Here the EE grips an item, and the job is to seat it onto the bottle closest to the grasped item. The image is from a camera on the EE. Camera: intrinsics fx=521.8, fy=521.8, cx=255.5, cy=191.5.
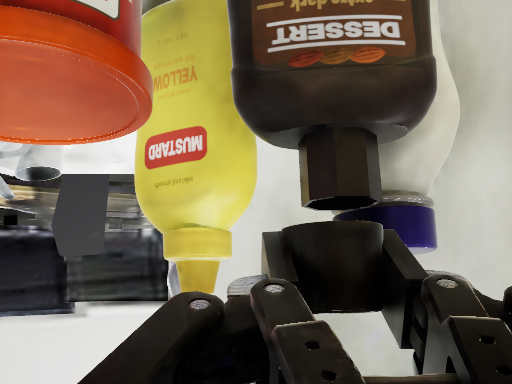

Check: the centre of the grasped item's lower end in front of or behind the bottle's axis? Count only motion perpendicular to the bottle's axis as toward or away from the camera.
In front
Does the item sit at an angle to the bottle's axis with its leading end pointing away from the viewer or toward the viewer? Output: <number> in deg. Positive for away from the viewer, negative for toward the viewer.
-1
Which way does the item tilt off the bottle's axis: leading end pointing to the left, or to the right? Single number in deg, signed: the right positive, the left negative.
0
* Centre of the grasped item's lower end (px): (331, 227)
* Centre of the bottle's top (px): (341, 203)
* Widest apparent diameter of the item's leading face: 102 px
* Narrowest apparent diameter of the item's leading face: 13 px
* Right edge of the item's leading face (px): (382, 225)
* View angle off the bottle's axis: 79°
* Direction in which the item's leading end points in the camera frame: [-0.03, -0.98, 0.21]
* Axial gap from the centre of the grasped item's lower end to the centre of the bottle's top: 8.6 mm
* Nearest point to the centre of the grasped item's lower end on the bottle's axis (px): (343, 229)
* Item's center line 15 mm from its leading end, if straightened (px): (334, 275)
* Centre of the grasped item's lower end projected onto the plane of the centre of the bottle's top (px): (329, 201)
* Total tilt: 1°
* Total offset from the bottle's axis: 6.4 mm
